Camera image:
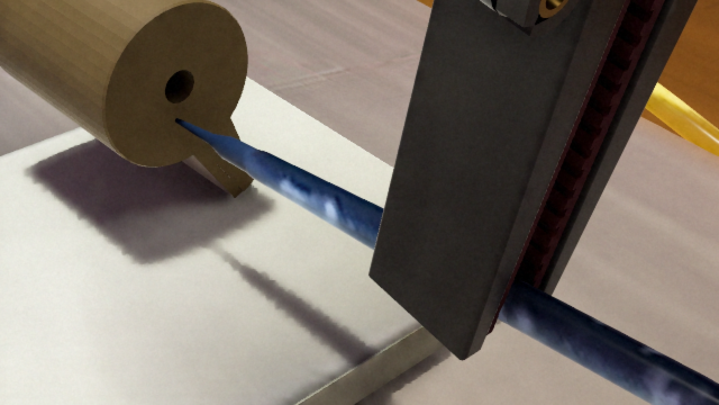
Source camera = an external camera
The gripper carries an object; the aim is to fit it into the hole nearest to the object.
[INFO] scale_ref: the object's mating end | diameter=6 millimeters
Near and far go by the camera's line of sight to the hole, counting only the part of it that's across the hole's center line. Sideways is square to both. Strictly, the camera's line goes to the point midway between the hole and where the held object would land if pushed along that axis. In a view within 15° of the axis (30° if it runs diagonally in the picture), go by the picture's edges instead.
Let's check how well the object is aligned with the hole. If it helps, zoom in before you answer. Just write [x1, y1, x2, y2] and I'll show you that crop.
[100, 40, 270, 210]
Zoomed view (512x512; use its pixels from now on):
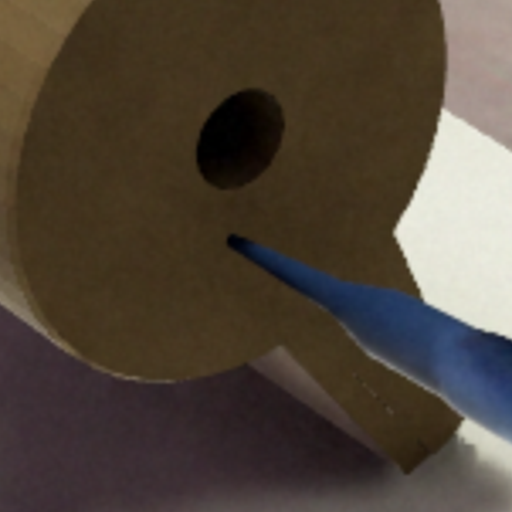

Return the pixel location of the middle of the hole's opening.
(240, 139)

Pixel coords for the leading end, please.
(232, 240)

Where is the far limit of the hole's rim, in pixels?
(272, 161)

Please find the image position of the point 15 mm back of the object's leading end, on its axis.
(368, 313)

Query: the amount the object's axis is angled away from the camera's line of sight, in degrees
43

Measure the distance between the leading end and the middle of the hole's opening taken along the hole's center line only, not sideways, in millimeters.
1.9

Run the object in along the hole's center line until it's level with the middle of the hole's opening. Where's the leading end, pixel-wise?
(215, 229)

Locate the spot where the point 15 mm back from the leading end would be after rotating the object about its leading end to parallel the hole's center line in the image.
(368, 332)

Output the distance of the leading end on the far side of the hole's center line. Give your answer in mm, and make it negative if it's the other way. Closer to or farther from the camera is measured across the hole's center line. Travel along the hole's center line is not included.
2.8

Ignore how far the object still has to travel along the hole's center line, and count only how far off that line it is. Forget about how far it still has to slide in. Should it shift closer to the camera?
Yes

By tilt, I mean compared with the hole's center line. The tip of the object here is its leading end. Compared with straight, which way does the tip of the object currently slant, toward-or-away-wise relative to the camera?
Away from the camera

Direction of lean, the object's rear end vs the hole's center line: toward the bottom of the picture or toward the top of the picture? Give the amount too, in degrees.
4° up

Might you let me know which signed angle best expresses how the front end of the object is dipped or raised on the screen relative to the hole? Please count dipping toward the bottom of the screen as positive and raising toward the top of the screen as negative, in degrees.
+4°
